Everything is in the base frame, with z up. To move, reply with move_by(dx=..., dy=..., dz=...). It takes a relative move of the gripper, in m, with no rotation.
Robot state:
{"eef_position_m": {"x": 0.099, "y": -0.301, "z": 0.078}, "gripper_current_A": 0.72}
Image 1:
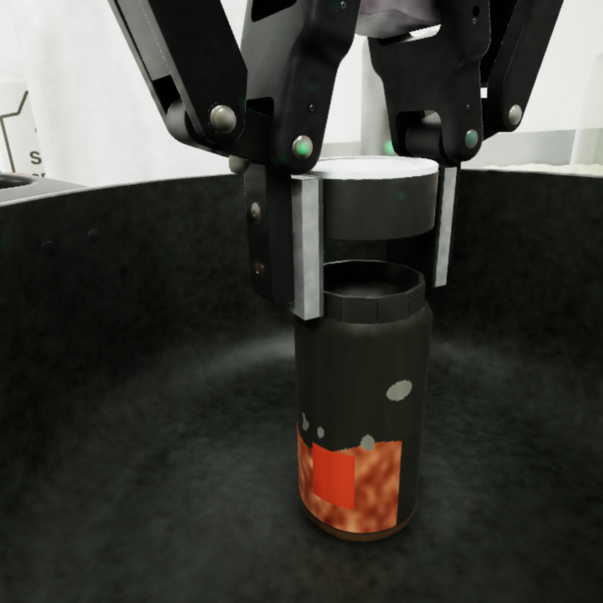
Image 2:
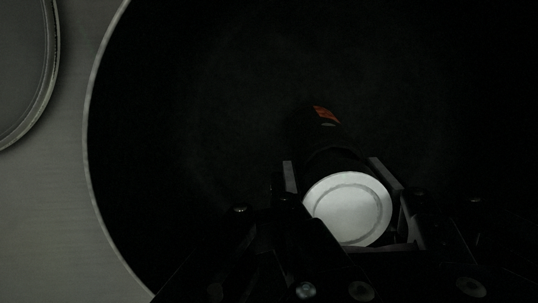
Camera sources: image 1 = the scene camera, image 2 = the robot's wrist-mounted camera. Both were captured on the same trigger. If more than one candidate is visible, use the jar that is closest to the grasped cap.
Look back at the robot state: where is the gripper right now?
{"x": 0.099, "y": -0.301, "z": 0.078}

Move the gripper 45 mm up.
move_by(dx=0.000, dy=0.000, dz=0.045)
